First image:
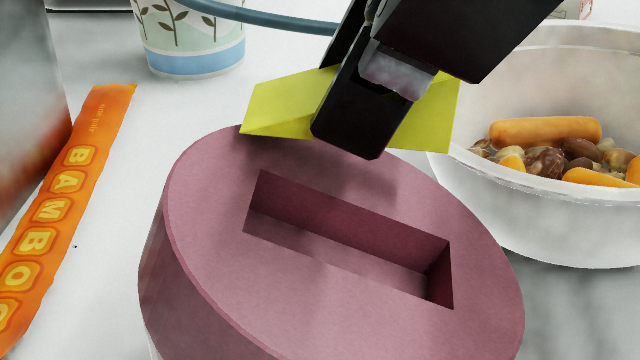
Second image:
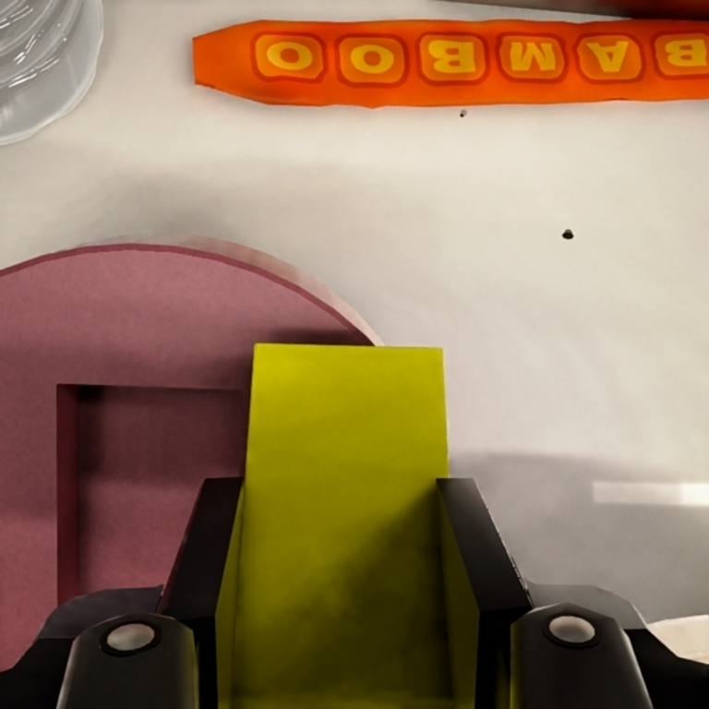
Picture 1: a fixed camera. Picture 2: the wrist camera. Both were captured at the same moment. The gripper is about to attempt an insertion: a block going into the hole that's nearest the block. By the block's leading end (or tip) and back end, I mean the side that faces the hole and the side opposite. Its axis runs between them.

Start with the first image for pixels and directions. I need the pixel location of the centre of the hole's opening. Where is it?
(353, 236)

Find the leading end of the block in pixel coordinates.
(346, 118)

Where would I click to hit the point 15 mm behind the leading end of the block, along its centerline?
(350, 74)

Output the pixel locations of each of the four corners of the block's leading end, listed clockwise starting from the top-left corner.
(255, 85), (444, 103), (448, 154), (238, 133)

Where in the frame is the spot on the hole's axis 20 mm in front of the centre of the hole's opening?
(381, 183)

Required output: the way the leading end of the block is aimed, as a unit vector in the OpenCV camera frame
[-0.06, 0.82, 0.58]

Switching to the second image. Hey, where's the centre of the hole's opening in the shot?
(147, 557)

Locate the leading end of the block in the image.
(343, 540)

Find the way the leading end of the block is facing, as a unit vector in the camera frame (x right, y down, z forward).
[-0.06, 0.11, 0.99]

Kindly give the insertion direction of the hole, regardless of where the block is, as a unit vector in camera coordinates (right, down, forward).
[-0.07, -0.20, 0.98]

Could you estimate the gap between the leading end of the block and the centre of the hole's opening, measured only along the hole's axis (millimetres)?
16.9

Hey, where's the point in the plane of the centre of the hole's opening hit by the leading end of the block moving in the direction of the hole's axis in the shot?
(338, 500)

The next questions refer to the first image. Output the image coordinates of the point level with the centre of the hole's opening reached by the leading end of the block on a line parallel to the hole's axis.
(325, 160)

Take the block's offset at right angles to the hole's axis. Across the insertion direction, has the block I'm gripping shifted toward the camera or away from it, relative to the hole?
It has shifted away from the camera.

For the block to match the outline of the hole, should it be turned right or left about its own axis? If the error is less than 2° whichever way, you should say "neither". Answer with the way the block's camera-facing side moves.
neither

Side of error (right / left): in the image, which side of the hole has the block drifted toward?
Left

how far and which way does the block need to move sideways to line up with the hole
17.5 mm right

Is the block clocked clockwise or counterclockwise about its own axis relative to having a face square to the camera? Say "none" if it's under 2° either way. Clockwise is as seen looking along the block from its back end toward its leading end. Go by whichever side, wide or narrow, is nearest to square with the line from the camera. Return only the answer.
none

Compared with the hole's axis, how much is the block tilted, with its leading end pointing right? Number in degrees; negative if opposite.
17

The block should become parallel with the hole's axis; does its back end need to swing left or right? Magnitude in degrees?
17° right

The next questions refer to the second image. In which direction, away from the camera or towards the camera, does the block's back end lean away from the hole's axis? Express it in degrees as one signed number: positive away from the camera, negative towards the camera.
-18

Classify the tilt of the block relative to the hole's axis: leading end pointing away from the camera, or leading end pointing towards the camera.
Away
